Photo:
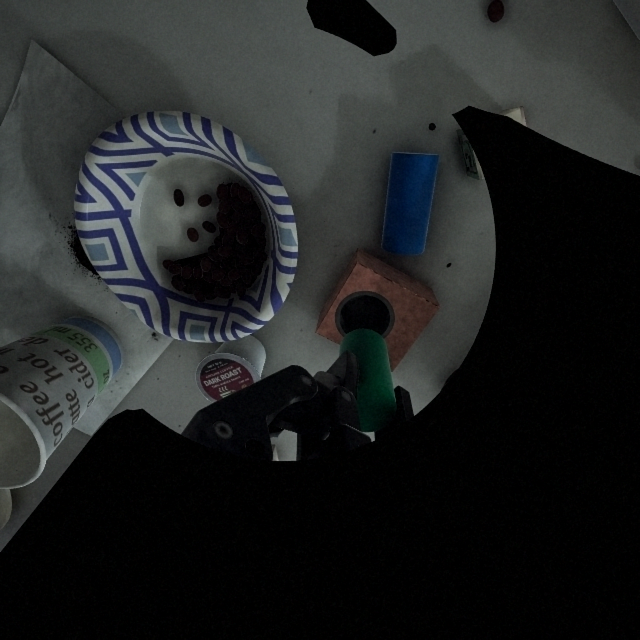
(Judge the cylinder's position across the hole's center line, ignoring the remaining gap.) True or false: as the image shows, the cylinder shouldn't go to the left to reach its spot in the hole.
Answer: True

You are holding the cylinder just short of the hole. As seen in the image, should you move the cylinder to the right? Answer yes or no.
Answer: Yes

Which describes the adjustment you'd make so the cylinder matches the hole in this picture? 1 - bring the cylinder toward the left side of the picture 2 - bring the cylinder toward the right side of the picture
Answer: 2

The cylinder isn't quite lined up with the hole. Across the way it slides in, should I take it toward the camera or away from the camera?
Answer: toward
